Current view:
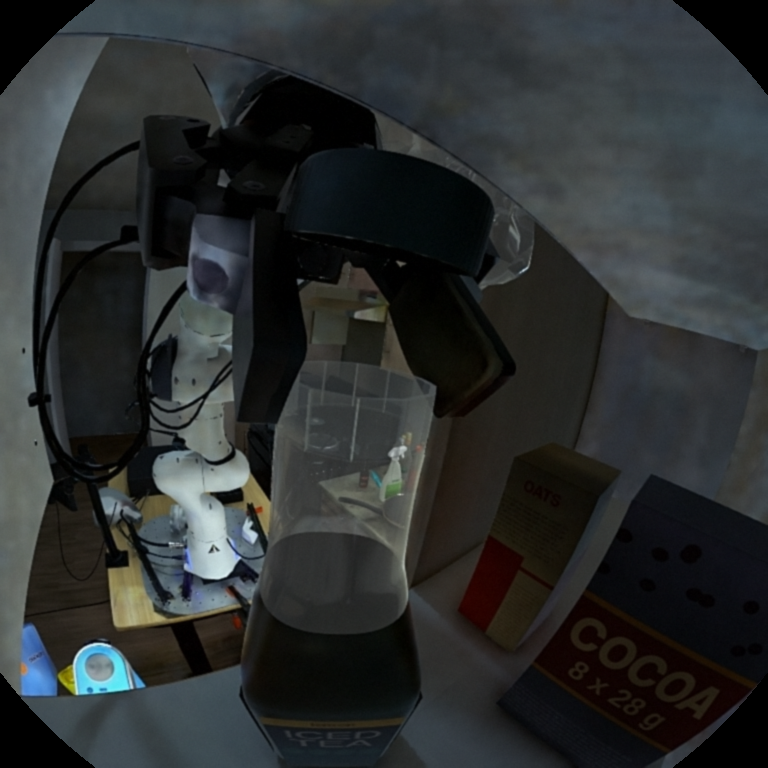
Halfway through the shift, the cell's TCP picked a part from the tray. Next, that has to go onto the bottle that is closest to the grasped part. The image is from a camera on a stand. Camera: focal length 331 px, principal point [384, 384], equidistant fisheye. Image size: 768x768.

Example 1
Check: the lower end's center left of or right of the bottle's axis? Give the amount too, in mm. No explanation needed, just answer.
1.0 mm right
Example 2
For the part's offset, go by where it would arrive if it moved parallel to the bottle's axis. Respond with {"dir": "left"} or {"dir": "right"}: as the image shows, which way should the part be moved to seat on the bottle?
{"dir": "left"}
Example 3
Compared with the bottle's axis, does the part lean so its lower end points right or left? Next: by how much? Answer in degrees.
5° left
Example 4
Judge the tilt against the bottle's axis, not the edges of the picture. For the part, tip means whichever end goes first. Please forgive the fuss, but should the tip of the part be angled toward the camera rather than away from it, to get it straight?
Yes
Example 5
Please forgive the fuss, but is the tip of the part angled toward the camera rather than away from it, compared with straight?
No
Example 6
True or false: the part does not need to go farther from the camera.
False
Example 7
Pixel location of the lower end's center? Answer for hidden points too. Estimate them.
[380, 252]
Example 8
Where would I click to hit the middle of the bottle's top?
[357, 376]
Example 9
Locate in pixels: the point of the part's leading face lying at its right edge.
[473, 278]
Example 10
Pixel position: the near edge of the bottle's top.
[354, 398]
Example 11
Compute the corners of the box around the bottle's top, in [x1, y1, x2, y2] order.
[278, 359, 435, 400]
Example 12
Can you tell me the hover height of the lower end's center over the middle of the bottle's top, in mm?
26.9
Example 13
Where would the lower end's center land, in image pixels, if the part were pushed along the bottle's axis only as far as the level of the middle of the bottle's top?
[362, 378]
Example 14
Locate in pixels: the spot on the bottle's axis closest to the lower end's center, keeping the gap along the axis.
[374, 253]
